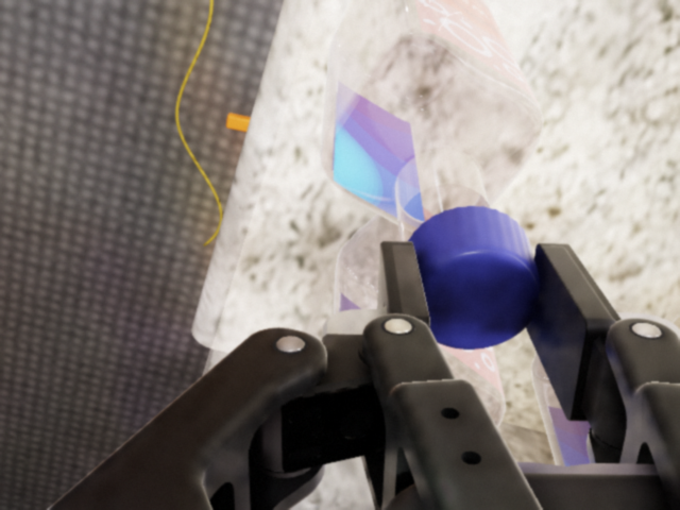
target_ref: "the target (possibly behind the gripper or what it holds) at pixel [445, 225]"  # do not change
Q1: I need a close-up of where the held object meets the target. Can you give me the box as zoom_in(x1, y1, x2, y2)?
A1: zoom_in(360, 80, 640, 360)
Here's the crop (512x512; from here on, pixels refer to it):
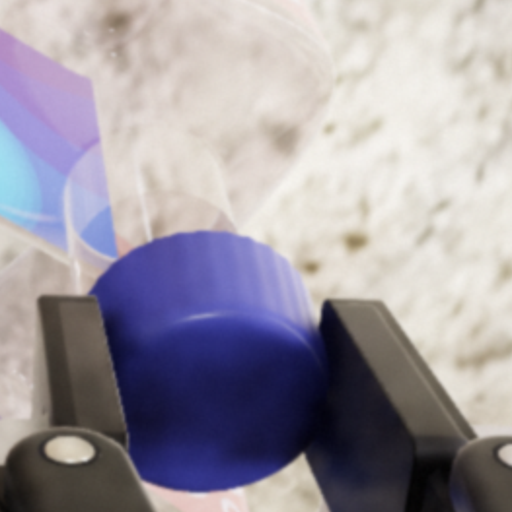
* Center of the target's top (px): x=156, y=266
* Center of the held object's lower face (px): x=194, y=329
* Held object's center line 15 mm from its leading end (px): x=209, y=400
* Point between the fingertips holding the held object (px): x=204, y=370
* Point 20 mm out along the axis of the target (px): x=171, y=343
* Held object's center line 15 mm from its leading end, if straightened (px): x=209, y=397
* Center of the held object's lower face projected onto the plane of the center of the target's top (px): x=174, y=237

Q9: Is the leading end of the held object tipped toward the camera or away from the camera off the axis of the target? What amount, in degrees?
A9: Toward, 2 degrees

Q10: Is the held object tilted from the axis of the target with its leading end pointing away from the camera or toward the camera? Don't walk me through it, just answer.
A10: Toward

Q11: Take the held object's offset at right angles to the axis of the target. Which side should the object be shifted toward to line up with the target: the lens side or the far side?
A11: the far side
